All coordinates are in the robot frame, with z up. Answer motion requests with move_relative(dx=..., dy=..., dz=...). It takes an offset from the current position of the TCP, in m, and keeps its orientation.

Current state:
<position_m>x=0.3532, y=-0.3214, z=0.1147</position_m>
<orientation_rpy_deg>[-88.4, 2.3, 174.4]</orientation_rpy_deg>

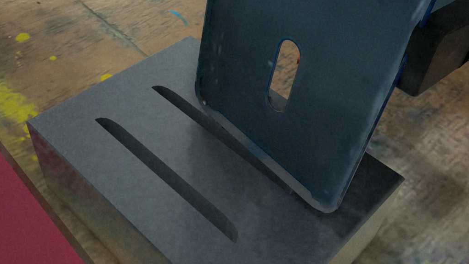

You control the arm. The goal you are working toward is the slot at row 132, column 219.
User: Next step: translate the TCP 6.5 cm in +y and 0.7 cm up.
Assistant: move_relative(dx=0.0000, dy=0.0650, dz=0.0070)
